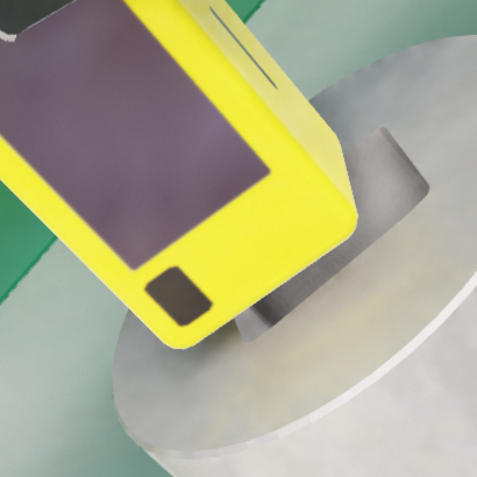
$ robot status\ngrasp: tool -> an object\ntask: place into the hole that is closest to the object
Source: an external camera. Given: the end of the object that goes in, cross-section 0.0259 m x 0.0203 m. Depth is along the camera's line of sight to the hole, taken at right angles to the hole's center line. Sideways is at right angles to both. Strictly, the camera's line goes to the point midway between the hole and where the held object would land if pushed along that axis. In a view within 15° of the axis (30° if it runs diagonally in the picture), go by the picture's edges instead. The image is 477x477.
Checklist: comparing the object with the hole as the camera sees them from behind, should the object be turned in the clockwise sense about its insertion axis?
No
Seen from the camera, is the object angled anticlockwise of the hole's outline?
No
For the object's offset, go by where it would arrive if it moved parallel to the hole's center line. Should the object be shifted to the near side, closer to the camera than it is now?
No
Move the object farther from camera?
Yes
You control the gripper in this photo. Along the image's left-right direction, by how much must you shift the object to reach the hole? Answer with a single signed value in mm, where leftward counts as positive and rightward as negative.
-5.8 mm
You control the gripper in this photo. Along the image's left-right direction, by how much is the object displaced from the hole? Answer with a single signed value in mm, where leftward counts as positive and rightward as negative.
+5.8 mm
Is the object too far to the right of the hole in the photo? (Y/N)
N
